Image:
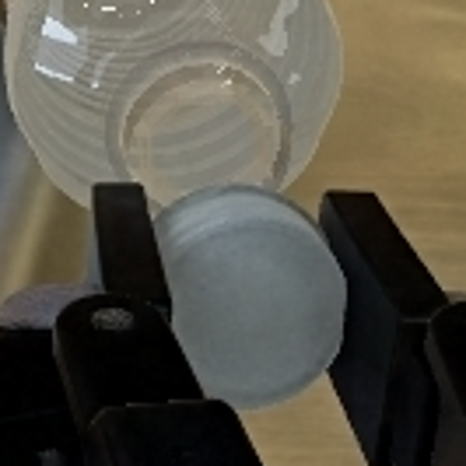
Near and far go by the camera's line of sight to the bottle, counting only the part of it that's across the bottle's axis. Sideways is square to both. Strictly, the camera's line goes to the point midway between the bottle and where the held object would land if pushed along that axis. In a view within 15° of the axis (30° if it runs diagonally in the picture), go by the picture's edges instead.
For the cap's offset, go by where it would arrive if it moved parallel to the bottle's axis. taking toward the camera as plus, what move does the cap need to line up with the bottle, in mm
+6.6 mm

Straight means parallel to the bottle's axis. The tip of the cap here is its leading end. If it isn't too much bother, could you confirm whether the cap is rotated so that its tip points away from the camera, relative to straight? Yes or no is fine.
Yes

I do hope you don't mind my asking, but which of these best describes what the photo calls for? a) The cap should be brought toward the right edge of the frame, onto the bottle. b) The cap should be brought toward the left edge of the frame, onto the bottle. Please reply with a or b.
a

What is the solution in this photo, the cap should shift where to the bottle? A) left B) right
B
